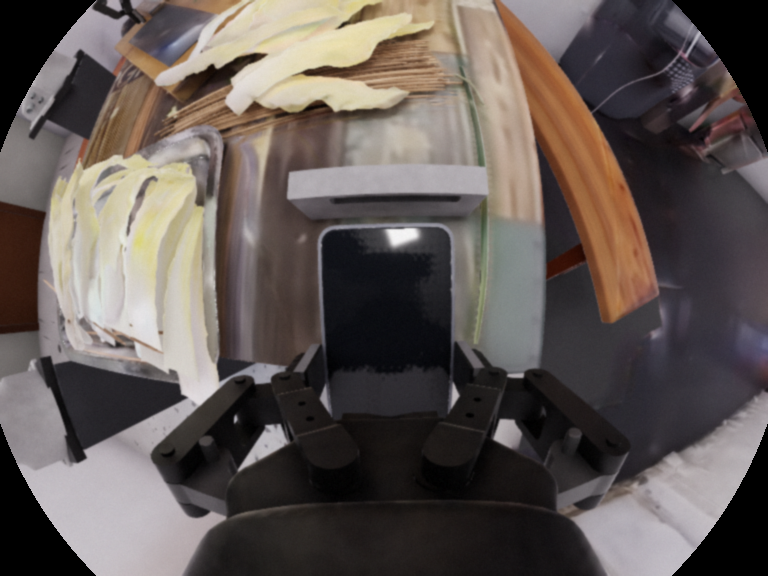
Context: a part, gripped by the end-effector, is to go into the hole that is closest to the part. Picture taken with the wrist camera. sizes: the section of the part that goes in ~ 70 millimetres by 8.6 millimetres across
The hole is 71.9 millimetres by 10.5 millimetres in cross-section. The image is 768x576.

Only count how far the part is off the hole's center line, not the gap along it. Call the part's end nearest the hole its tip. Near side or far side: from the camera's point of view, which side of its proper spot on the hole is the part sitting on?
Near side
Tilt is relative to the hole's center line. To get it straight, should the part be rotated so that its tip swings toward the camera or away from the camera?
Away from the camera
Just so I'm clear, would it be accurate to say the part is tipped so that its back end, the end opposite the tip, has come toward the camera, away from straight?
No
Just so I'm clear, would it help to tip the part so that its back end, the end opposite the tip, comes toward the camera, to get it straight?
Yes
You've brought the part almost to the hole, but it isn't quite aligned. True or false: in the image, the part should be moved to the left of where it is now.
False
